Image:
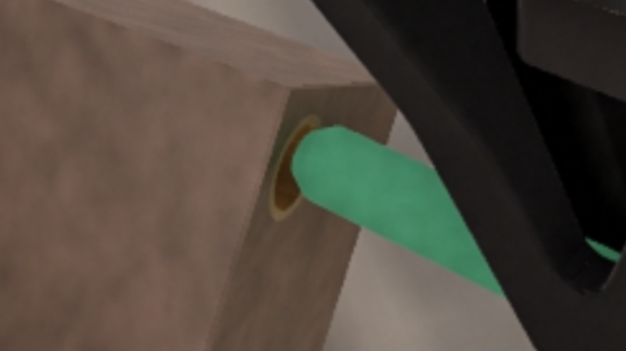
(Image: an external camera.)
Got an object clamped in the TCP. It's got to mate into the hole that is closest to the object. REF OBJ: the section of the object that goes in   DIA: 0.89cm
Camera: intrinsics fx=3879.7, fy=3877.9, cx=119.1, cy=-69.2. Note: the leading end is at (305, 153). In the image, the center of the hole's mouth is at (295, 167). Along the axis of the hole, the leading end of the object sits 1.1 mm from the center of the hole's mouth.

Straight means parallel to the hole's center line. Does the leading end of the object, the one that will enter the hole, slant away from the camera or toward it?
away
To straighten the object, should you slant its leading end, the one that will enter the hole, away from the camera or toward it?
toward
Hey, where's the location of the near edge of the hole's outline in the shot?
(281, 162)
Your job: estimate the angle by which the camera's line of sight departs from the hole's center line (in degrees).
70.3
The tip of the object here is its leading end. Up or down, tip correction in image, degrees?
Down 4.6°
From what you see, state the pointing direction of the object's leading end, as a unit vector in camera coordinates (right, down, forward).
[-0.81, -0.37, 0.46]
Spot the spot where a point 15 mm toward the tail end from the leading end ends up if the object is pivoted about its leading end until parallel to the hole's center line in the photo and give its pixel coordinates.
(430, 200)
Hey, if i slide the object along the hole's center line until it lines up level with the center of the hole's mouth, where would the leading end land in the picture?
(295, 149)
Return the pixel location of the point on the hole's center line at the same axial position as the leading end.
(305, 171)
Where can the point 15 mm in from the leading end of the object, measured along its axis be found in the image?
(423, 210)
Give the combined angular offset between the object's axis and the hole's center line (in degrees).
6.1
